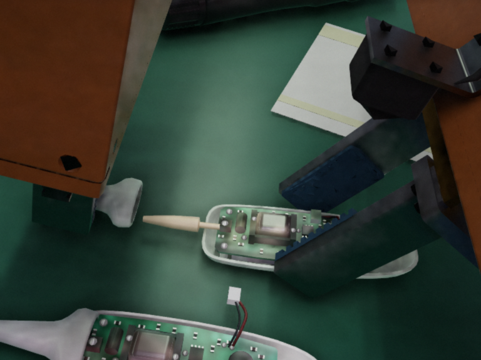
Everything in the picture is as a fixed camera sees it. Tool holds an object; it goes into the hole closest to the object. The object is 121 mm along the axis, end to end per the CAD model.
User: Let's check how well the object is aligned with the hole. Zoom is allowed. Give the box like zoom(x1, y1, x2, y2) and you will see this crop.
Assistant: zoom(90, 160, 210, 280)
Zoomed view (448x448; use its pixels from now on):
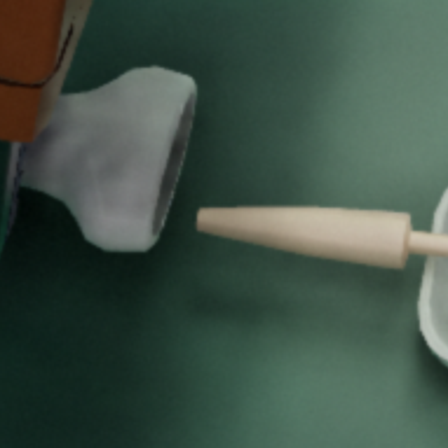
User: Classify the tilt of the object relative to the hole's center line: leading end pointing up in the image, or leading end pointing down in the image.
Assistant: Down
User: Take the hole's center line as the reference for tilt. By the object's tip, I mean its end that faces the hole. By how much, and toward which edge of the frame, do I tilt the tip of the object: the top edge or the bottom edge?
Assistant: 3.1° toward the top edge
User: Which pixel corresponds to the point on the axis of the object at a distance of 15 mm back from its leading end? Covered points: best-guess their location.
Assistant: (325, 233)
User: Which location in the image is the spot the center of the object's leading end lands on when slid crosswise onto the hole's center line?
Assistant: (209, 168)
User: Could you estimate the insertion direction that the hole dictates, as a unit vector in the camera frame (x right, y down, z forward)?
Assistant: [-0.99, -0.16, -0.03]
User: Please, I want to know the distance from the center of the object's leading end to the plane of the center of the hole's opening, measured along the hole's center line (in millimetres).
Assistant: 4.4
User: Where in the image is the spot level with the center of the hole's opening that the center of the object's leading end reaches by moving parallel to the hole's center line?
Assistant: (162, 213)
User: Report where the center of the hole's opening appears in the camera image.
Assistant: (173, 162)
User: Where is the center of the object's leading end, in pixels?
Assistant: (199, 219)
